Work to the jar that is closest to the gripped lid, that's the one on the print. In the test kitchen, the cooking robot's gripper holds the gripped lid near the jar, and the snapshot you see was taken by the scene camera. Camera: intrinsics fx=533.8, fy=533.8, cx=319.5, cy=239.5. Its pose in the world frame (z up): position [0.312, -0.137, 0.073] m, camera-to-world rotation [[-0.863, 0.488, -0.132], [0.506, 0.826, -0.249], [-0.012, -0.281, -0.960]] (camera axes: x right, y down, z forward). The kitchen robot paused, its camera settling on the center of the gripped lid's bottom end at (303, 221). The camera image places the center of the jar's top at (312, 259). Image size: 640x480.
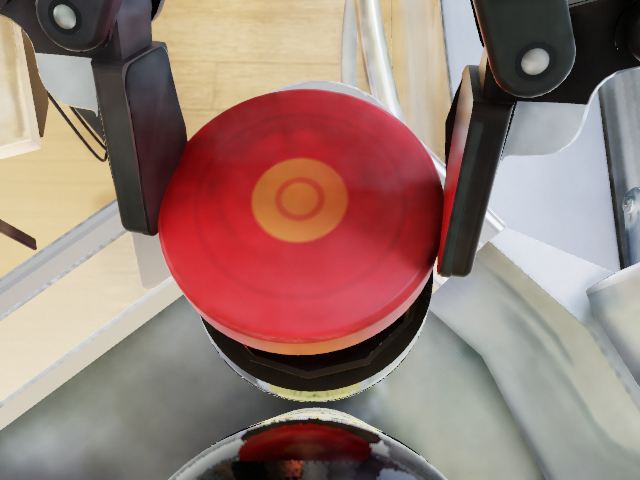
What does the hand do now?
Tilt the gripped lid's top 9° to the near side, pivoting on its lower end. Move the gripped lid 1 mm right and 7 mm to the near side. Then guide it straight on.
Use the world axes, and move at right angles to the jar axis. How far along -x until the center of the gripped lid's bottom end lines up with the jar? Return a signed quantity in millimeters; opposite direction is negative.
-2
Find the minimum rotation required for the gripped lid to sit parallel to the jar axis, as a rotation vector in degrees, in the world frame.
[-8, 3, 0]
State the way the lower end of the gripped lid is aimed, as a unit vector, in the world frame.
[0.05, 0.15, -0.99]
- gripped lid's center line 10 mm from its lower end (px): (300, 200)
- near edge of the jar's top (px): (326, 377)
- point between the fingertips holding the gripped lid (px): (295, 254)
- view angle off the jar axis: 14°
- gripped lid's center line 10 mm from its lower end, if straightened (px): (301, 207)
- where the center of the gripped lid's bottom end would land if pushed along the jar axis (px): (304, 233)
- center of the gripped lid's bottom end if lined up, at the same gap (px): (311, 249)
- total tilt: 9°
